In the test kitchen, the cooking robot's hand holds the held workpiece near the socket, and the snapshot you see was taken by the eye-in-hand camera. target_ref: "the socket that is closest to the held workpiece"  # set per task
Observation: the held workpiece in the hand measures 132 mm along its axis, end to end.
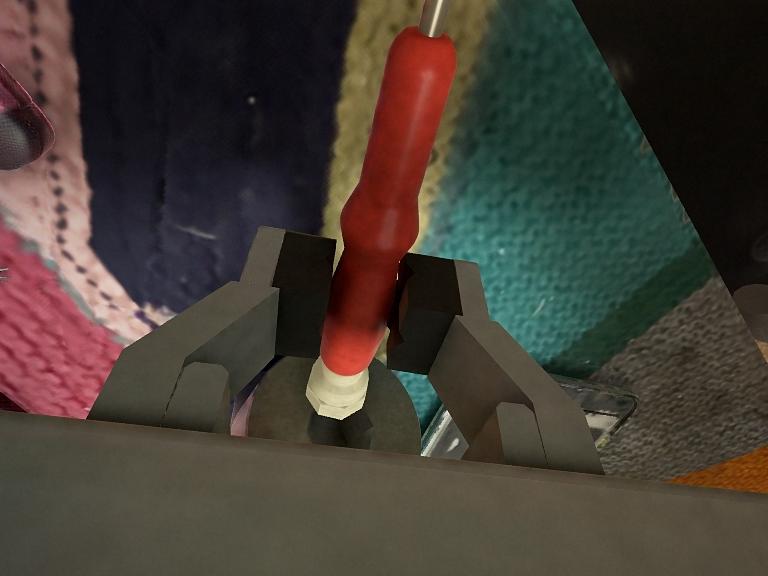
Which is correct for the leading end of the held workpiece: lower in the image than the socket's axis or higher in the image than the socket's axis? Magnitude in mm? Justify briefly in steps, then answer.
Leading end at (335,392), socket at (341,429)
Gap along the axis ≈ 3.9 mm
Pushed straight in, it lands at (330,396)
Its miss has a component of 30.3 px up in the image
Scale that way ≈ 3.72 px/mm
Offset = 30.3 / 3.72 = 8.1 mm
Answer: higher, 8.1 mm
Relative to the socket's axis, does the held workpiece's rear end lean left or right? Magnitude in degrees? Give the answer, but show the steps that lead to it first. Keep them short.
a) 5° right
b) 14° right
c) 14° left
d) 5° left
Leading end at (335,392)
50 mm back along its center line: (369,263)
If it were straight, that would be at (433,307)
The difference has a component of 60.3 px left
At about 5.0 px/mm, that's 60.3 / 5.0 = 12.1 mm
Its rear end leans asin(12.1 / 50) = 14° that way, so its leading end points right
Answer: c
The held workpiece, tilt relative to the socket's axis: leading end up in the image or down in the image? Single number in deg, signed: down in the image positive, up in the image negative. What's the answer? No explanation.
+9
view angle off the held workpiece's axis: 29°
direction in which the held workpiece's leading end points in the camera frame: [-0.20, 0.64, 0.74]
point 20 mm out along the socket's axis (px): (372,407)
